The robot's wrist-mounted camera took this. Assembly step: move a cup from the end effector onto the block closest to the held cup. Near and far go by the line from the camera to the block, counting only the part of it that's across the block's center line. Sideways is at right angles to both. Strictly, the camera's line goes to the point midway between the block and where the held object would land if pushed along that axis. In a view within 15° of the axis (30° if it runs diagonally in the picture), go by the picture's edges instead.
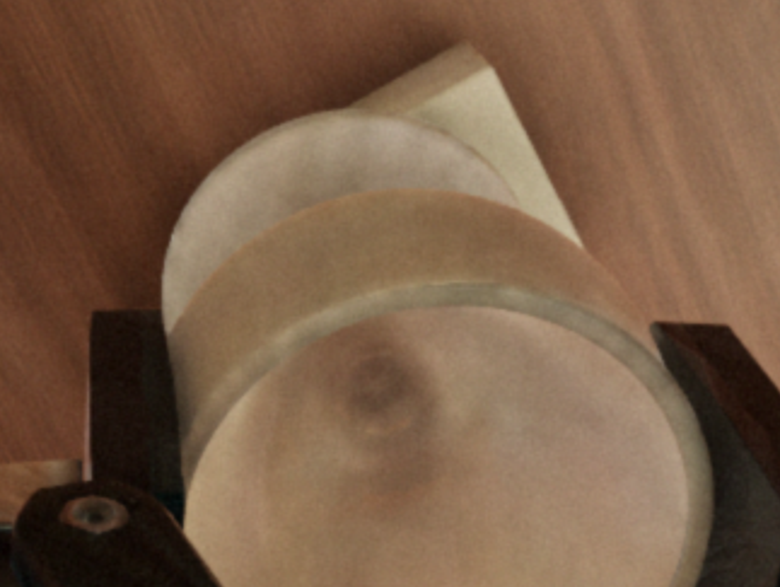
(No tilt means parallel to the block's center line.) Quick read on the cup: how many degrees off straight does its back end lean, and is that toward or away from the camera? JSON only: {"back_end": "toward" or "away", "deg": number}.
{"back_end": "away", "deg": 2}
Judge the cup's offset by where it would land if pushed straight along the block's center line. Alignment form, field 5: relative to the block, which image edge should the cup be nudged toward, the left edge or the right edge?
Right edge
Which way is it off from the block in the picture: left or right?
Left
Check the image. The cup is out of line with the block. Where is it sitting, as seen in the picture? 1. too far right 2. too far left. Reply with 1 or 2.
2
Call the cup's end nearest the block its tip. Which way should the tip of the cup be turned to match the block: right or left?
Left
